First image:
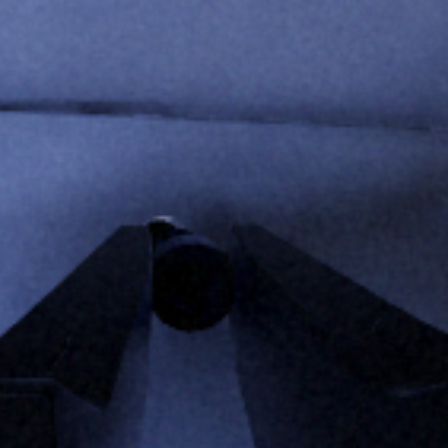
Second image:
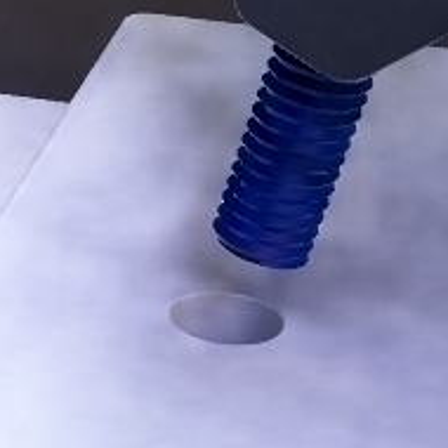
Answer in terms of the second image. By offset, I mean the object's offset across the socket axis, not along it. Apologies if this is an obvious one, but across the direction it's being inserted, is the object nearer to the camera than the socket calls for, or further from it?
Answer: further

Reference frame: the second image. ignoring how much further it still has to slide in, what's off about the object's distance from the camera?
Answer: it's too far

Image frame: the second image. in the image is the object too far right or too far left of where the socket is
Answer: too far right

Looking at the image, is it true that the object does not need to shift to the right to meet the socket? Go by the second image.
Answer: Yes

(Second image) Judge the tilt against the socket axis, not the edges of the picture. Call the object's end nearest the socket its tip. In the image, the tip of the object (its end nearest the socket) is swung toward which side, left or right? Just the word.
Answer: left

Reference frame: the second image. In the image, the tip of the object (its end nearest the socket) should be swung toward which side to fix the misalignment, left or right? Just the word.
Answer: right

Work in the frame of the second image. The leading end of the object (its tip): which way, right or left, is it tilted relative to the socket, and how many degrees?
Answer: Left, 11°
